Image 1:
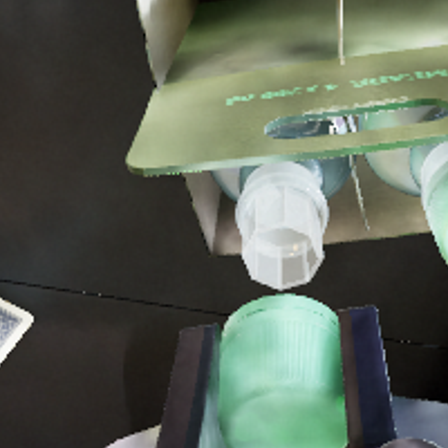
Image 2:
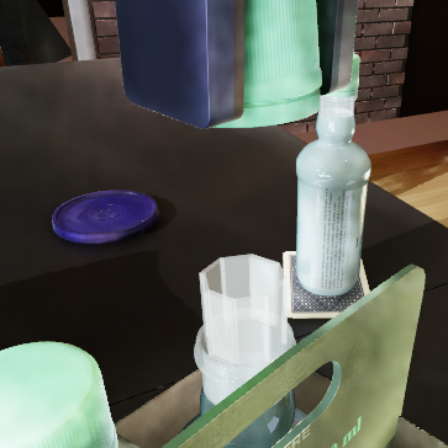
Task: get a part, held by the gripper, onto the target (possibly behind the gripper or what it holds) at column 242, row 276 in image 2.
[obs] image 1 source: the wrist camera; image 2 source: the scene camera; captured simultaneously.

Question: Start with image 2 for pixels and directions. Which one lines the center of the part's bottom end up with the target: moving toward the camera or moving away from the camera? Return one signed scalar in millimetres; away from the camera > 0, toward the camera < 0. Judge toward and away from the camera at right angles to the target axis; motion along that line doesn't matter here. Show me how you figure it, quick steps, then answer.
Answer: Image 2: leading end at [254, 111], target at [242, 276]
Image 1: leading end at [283, 340], target at [282, 256]
Let g be the gap along the axis, d the offset away from image 2's camera, and s the offset to the right in image 2
s ≈ 3.5 mm
In image 2 it looks 31.0 mm out along the axis: 0.84 g + 0.55 d - 0.01 s = 31.0
In image 1 it looks -0.1 mm across the axis (right is positive): -0.6 d - 0.8 s = -0.1
Solving: g = 39.9 mm, d = -4.5 mm
So: 4.5

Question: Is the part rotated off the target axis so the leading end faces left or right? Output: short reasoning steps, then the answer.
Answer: Leading end at [254, 111]
10 mm back along its center line: [249, 56]
If it were straight, that would be at [253, 56]
The difference has a component of 4.4 px left
At about 5.59 px/mm, that's 4.4 / 5.59 = 0.8 mm
Its tail end leans asin(0.8 / 10) = 5° that way, so its leading end points right
So: right

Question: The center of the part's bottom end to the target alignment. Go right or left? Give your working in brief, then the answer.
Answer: Leading end at [254, 111], target at [242, 276]
Gap along the axis ≈ 40.0 mm
Pushed straight on, it lands at [258, 286]
Its miss has a component of 15.3 px right
Scale that way ≈ 4.42 px/mm
Offset = 15.3 / 4.42 = 3.5 mm
So: left

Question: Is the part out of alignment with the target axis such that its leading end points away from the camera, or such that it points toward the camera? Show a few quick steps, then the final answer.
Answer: If it were straight, the part would be seen about 73° from end-on
It's seen about 78° from end-on
Its tail end leans 78 - 73 = 5° away from the camera, so its leading end points toward the camera
So: toward
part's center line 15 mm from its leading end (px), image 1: [285, 398]
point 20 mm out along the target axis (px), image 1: [283, 303]
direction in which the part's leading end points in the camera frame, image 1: [-0.03, -0.64, 0.77]
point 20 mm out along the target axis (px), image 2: [239, 198]
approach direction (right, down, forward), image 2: [-0.03, 0.86, 0.50]
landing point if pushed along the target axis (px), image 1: [281, 237]
